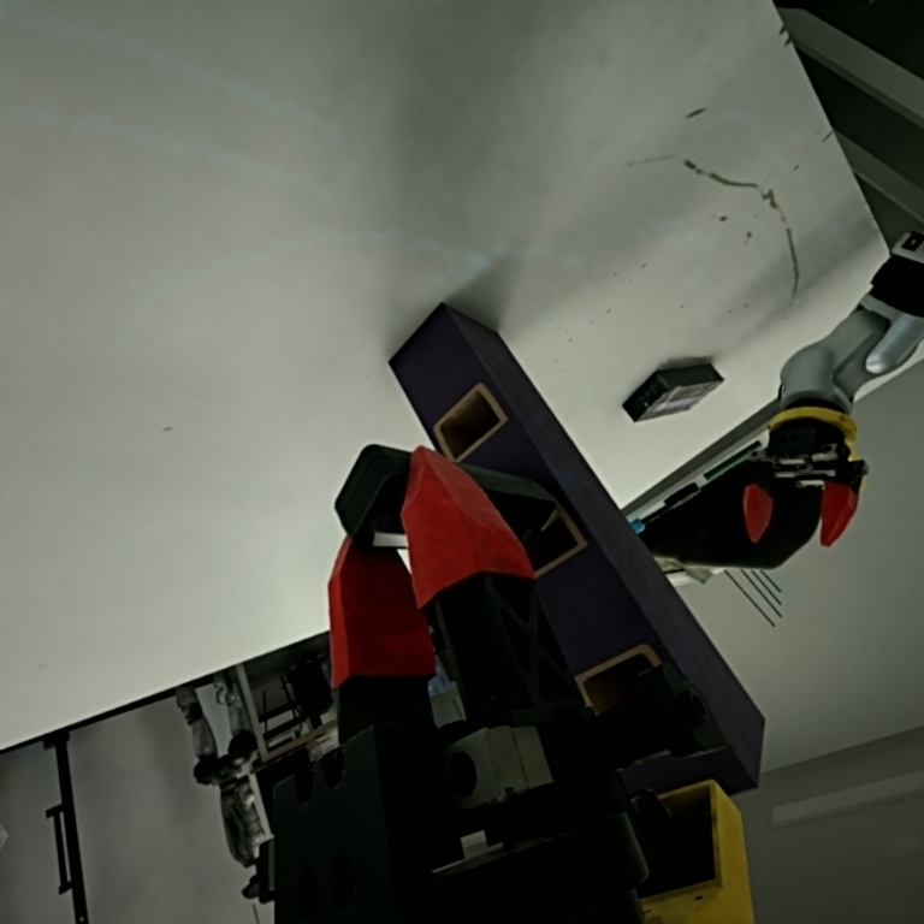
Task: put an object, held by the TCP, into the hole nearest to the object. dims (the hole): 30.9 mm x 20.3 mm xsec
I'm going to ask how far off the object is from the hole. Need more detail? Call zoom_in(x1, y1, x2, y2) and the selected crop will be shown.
zoom_in(320, 360, 660, 700)
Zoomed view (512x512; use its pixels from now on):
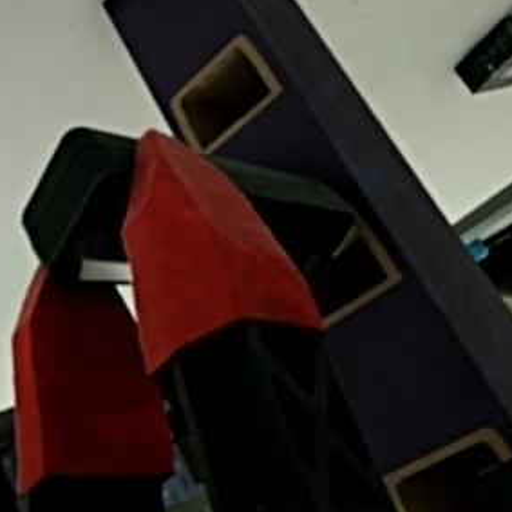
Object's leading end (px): [316, 233]
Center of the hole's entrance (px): [326, 274]
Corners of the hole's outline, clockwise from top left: [270, 271], [348, 214], [388, 277], [304, 331]
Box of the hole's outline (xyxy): [270, 214, 388, 331]
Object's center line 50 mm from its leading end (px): [193, 217]
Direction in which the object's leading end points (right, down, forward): [0.67, 0.16, 0.72]
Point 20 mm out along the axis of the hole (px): [292, 280]
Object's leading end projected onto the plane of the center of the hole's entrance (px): [323, 233]

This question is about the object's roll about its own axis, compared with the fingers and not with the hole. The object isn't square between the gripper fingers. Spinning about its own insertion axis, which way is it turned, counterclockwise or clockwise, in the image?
counterclockwise

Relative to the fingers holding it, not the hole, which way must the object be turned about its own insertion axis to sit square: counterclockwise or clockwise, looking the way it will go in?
Clockwise

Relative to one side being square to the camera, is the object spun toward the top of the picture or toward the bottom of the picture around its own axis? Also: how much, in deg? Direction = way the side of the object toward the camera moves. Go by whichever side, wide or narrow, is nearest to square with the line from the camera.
Down, 32 degrees

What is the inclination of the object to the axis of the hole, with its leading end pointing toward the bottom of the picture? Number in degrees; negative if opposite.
7

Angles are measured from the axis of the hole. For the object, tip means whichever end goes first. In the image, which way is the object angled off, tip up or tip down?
Tip down

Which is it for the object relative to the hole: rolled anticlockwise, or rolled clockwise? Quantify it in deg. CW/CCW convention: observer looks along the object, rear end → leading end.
Anticlockwise, 19 degrees

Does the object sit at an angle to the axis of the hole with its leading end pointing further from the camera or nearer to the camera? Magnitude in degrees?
Nearer, 6 degrees
